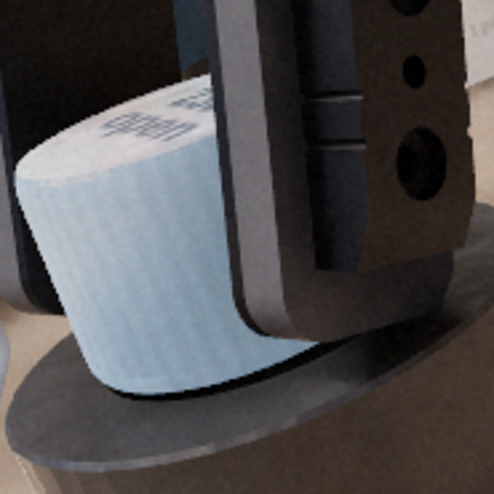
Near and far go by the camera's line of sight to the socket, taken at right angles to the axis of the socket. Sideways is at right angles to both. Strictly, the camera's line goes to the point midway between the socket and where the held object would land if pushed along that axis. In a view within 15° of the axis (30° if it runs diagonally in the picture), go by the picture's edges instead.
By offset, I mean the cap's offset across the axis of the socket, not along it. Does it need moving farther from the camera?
Yes.

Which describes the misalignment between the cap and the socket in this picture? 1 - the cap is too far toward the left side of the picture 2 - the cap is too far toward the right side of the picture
1

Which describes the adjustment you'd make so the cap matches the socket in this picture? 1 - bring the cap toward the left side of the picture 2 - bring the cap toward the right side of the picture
2
